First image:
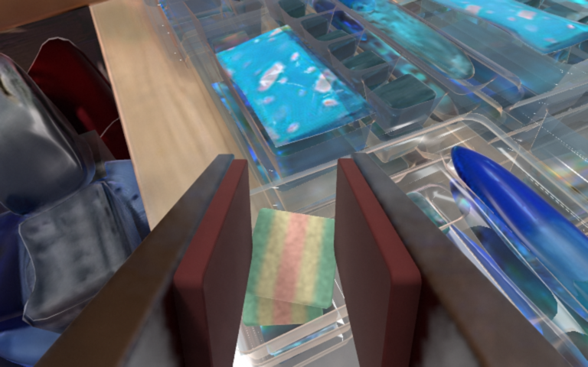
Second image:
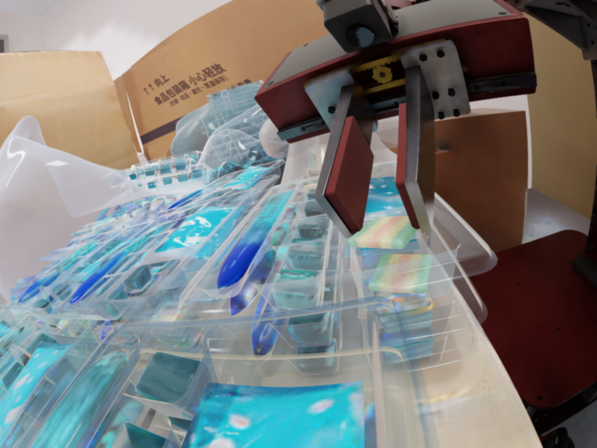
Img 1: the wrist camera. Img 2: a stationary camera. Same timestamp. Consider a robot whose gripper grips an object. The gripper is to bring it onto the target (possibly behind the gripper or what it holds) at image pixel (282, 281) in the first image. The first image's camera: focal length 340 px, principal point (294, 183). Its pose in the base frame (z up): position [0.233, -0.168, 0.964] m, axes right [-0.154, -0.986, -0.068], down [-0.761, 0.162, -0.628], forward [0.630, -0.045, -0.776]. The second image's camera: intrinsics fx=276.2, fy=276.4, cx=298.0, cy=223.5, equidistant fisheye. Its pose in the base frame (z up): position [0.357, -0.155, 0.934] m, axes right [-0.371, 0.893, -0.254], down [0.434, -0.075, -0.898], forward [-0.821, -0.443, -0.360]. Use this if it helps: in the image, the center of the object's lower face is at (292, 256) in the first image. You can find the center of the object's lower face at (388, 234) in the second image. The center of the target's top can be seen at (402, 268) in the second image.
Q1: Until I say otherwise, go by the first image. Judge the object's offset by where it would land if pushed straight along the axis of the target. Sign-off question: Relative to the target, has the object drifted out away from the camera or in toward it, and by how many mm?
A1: In toward the camera, 0.7 mm
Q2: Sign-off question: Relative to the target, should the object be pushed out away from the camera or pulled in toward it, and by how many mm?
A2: Out away from the camera, 0.7 mm
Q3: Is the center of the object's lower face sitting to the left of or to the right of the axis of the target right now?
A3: right
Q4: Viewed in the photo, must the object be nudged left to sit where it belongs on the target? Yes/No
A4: Yes
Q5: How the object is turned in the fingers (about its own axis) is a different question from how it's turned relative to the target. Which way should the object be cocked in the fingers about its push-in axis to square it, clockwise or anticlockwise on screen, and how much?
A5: anticlockwise, 11.0°
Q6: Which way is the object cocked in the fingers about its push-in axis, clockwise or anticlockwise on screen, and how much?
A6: clockwise, 11.0°
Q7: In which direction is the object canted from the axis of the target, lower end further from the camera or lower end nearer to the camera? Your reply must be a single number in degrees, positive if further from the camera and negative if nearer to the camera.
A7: 4.7
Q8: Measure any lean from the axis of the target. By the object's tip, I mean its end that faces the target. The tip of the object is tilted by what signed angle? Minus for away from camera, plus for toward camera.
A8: -4.7°
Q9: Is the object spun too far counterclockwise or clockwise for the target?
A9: Clockwise
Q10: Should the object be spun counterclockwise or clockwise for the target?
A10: Counterclockwise
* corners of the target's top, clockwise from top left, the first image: (246, 247), (317, 243), (323, 320), (241, 324)
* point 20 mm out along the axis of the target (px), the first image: (273, 245)
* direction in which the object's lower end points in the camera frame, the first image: [-0.01, 0.58, 0.82]
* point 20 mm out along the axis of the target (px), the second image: (397, 219)
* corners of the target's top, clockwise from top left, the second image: (382, 252), (432, 253), (426, 288), (367, 285)
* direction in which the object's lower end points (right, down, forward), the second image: [0.28, 0.92, 0.26]
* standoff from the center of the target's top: 14.2 mm
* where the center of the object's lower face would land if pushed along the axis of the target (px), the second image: (392, 268)
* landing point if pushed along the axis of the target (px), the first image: (296, 280)
